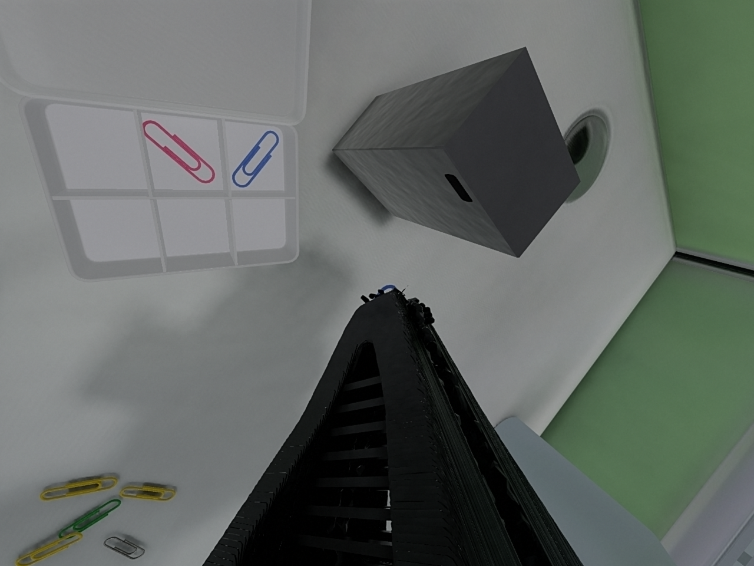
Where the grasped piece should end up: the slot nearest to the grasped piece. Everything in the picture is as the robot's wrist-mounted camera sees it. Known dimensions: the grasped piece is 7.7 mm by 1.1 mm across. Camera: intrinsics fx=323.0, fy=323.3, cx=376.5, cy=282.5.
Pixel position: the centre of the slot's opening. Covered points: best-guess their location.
(458, 188)

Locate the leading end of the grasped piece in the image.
(394, 285)

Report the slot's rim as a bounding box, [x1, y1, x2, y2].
[442, 173, 474, 203]

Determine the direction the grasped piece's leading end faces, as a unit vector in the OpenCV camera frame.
[0.57, -0.82, -0.05]

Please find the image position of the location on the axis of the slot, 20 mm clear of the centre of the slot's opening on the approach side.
(415, 240)

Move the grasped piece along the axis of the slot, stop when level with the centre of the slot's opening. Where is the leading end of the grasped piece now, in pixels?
(467, 196)

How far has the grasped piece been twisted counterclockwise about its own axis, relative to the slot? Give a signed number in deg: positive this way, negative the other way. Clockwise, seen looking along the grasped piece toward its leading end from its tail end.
-10

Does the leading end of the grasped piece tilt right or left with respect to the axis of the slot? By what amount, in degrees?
left, 4 degrees

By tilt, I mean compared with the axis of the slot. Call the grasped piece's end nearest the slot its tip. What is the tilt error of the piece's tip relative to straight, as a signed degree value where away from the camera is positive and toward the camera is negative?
-4°
